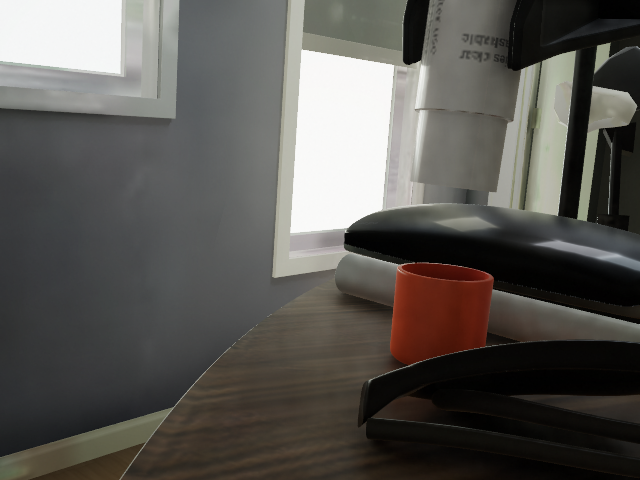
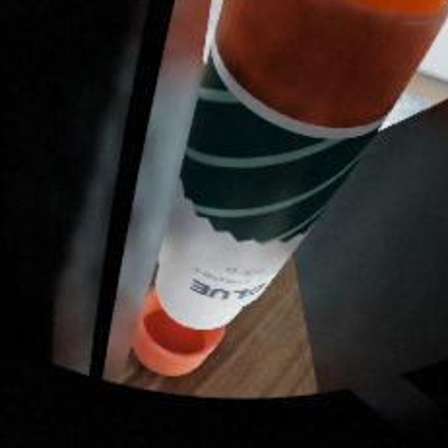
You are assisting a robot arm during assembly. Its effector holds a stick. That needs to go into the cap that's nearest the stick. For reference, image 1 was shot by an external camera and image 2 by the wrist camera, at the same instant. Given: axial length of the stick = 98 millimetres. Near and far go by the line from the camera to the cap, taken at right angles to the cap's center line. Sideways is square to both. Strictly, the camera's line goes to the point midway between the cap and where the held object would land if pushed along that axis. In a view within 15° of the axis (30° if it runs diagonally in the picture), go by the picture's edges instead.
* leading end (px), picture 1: (452, 186)
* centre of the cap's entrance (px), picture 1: (445, 271)
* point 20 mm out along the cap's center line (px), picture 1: (452, 200)
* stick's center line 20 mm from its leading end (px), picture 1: (463, 113)
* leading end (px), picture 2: (200, 287)
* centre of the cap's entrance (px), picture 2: (182, 317)
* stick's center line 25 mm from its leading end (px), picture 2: (221, 246)
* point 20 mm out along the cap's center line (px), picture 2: (196, 292)
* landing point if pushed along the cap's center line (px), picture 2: (184, 317)
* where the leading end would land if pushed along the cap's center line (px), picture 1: (443, 271)
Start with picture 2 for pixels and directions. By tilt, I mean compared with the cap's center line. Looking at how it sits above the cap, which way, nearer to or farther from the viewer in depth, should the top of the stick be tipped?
Away from the viewer
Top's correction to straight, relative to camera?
3° away from the camera.
